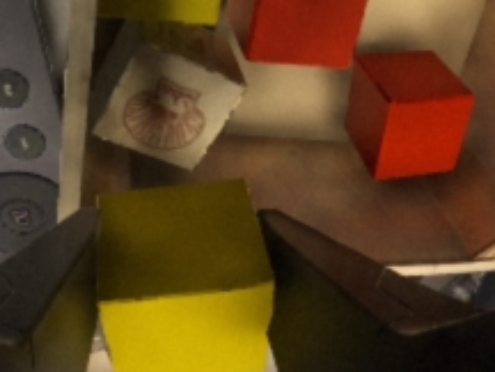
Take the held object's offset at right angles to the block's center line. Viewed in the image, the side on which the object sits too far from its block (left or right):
Left

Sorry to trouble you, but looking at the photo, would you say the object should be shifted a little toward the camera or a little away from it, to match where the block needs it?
toward

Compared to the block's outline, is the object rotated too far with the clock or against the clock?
against

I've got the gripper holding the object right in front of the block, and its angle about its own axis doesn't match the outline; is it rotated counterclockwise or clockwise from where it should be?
It's rotated 31° counterclockwise from where it should be.

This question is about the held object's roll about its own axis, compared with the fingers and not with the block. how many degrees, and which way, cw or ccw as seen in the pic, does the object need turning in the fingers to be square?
6° cw

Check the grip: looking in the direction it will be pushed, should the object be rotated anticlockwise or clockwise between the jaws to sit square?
It should be rotated clockwise between the jaws.

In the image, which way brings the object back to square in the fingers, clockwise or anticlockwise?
clockwise
